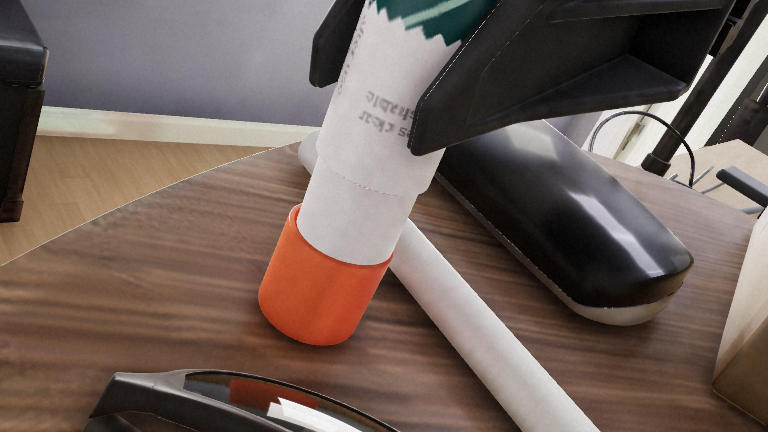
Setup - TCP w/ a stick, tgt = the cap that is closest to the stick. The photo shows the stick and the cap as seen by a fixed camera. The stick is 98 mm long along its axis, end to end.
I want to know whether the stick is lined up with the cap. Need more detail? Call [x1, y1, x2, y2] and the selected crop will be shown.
[210, 0, 570, 360]
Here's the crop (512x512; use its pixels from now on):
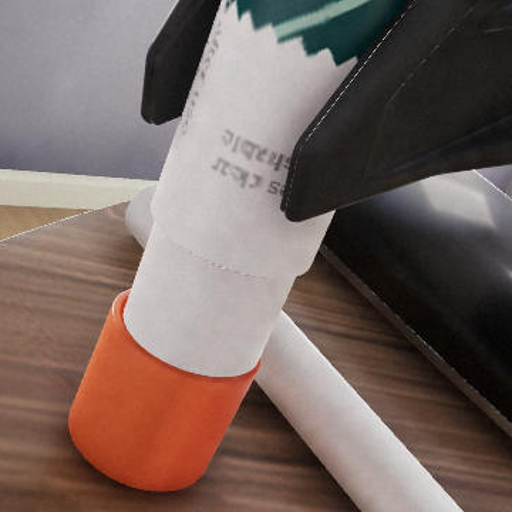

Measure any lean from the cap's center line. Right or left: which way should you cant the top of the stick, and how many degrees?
Right, 3 degrees

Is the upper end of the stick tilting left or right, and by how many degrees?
Left, 3 degrees

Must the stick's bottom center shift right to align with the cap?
no

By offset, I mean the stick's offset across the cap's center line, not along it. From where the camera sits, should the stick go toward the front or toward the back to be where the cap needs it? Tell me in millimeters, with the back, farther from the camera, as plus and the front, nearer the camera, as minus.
+2.6 mm

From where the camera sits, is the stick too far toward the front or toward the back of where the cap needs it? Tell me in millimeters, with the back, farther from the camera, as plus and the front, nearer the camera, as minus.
-2.6 mm
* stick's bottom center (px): (192,332)
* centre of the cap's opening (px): (188,331)
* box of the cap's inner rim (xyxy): [119, 290, 254, 377]
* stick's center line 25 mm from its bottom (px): (245,199)
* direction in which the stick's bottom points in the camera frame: [-0.34, 0.82, 0.46]
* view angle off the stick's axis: 60°
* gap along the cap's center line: 1.6 mm
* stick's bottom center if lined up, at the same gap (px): (191,323)
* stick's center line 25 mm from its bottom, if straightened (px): (252,202)
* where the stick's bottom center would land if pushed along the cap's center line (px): (189,340)
